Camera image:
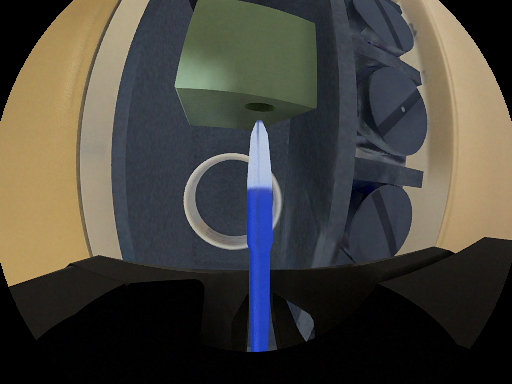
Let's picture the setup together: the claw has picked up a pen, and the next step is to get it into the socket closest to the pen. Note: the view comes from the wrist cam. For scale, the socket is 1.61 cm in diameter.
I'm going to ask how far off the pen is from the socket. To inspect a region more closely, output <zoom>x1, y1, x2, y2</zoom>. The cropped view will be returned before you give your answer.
<zoom>180, 80, 310, 210</zoom>
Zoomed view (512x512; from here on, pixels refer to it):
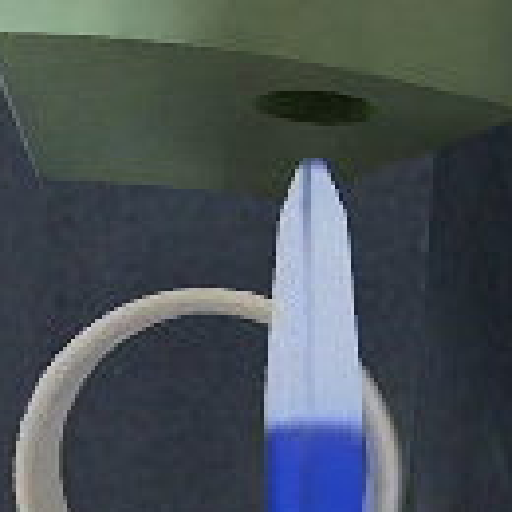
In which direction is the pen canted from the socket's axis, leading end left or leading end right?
left
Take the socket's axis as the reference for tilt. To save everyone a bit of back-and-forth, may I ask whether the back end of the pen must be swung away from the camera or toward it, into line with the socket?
Away
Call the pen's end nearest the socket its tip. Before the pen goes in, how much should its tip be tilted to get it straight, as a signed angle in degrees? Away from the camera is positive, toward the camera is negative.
-17°
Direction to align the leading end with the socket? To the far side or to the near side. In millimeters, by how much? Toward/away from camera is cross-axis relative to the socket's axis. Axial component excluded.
2.5 mm to the near side
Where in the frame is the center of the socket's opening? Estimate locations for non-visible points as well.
[314, 108]
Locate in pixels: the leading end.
[312, 162]
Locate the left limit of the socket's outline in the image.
[251, 104]
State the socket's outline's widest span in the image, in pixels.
126
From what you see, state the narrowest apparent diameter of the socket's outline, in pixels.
34
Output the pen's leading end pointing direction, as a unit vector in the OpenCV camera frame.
[0.00, -0.99, 0.11]
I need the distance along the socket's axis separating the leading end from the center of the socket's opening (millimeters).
6.7
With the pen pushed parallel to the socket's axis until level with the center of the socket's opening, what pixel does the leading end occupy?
[316, 113]
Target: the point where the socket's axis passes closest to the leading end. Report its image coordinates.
[310, 158]
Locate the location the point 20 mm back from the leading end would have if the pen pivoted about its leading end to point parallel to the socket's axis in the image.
[300, 313]
